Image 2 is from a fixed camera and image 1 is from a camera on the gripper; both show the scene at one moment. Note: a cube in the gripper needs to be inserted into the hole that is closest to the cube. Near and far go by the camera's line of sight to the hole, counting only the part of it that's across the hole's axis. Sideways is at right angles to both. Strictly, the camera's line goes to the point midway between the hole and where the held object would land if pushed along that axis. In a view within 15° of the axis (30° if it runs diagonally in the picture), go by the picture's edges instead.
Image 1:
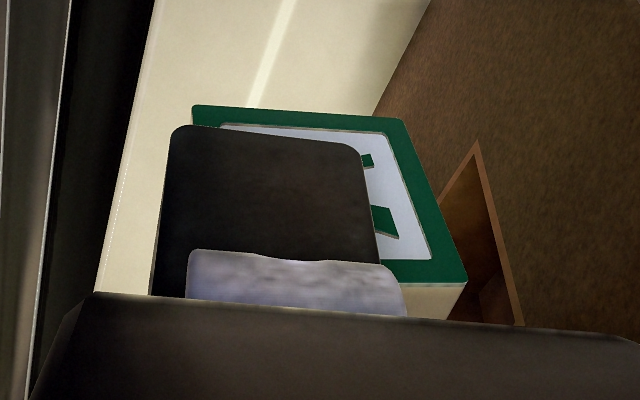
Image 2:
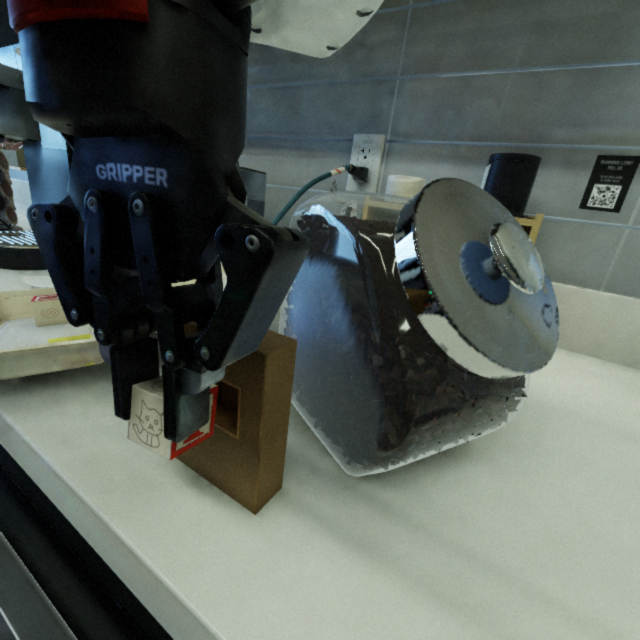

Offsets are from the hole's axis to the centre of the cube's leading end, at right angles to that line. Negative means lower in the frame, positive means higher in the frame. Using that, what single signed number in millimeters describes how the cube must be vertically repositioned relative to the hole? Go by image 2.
-6 mm
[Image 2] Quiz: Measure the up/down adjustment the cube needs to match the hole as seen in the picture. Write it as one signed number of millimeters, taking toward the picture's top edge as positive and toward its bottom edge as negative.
-6 mm
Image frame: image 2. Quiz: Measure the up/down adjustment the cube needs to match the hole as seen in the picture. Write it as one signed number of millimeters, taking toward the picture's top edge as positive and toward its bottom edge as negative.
-6 mm
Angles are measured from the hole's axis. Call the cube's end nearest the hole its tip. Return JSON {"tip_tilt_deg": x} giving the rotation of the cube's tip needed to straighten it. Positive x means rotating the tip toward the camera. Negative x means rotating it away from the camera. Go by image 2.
{"tip_tilt_deg": 11}
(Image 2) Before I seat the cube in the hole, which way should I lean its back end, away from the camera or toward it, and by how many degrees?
Away from the camera, by 11 degrees.
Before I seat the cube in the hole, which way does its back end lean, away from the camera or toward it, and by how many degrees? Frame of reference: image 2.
Toward the camera, by 11 degrees.
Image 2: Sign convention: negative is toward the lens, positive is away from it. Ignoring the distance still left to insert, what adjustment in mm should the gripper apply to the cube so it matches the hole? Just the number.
-3
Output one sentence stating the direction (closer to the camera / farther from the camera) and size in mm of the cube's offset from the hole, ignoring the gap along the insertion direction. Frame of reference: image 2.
The cube is 3 mm farther from the camera.
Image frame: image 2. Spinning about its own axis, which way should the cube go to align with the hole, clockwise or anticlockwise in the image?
It should go clockwise.
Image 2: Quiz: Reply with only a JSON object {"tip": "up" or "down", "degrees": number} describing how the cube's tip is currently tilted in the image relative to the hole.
{"tip": "down", "degrees": 3}
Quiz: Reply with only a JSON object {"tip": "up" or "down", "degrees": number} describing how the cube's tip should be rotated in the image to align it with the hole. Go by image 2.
{"tip": "up", "degrees": 3}
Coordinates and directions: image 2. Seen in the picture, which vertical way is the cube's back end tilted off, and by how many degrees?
Up, 3°
